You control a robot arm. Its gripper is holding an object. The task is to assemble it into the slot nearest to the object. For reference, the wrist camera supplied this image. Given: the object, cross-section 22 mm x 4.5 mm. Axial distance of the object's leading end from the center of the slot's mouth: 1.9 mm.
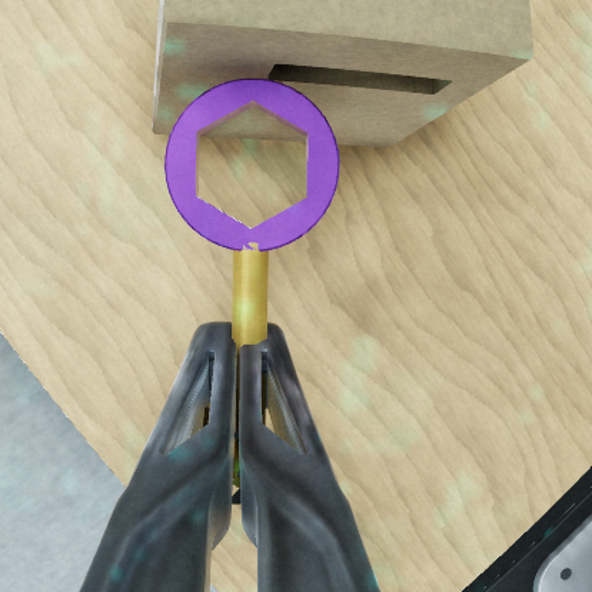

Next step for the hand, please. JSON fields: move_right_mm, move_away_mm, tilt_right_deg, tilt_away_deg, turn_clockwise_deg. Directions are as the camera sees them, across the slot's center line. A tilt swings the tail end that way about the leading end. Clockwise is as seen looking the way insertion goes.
{"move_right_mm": 14.0, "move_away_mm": 4.9, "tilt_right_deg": 0, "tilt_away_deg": -7, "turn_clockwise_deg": 10}

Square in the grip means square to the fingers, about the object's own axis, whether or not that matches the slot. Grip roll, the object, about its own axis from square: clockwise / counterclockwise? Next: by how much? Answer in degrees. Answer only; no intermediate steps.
Counterclockwise, 1°

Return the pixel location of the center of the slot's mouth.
(360, 79)

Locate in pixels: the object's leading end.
(254, 81)

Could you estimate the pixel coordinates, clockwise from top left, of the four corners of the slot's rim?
(275, 63), (453, 80), (433, 94), (265, 79)

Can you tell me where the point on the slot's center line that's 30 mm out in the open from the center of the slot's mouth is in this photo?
(359, 302)

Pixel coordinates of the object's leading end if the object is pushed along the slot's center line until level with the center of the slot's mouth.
(254, 66)
